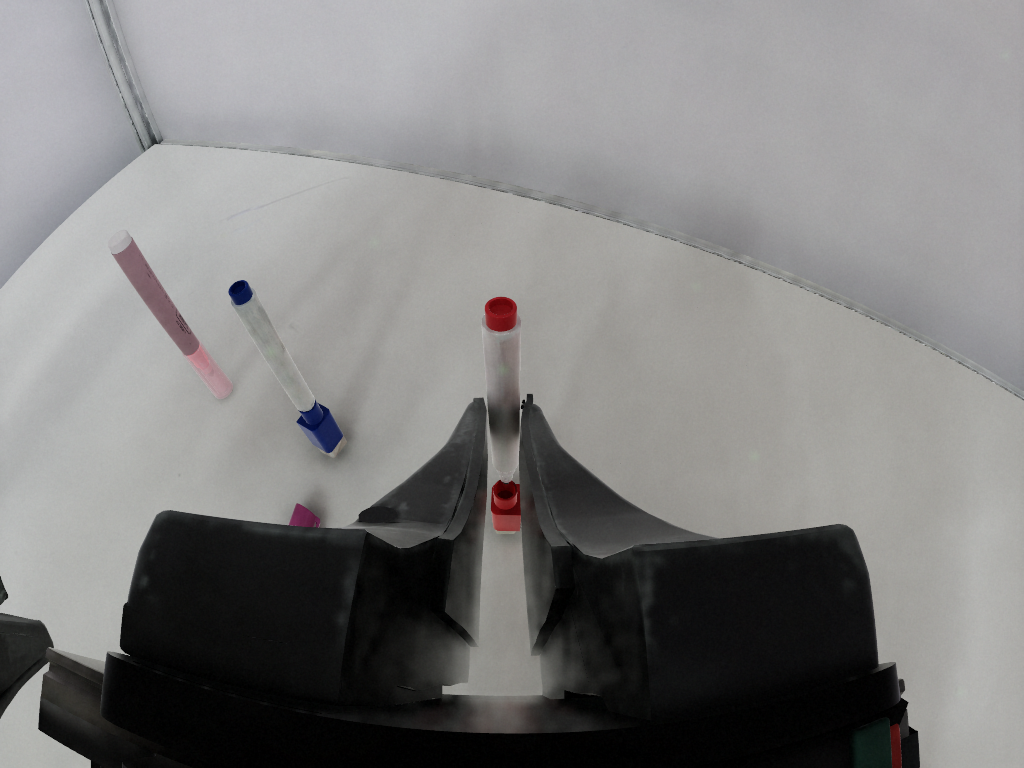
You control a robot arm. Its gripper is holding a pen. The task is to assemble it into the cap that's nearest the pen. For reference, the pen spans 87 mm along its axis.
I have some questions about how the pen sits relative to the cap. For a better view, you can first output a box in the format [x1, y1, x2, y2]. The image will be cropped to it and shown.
[450, 420, 550, 520]
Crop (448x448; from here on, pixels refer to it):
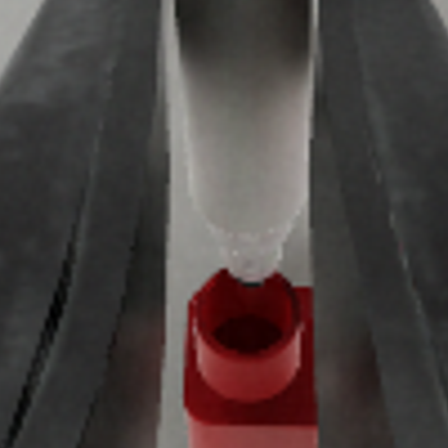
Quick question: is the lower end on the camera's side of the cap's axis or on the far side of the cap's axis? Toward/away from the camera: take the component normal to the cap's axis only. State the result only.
Far side
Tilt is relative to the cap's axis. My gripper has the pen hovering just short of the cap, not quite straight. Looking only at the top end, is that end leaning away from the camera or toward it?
Away from the camera.
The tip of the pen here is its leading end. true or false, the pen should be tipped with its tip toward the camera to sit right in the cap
false
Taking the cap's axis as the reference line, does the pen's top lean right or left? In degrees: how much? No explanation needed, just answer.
1 degree left
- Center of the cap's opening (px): (247, 311)
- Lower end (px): (252, 276)
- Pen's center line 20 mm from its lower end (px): (248, 155)
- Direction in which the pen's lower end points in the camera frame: [0.01, 0.63, 0.78]
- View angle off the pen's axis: 27 degrees
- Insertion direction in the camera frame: [-0.01, 0.56, 0.83]
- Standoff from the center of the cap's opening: 1.3 mm
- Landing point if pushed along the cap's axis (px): (252, 282)
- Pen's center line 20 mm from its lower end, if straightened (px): (251, 176)
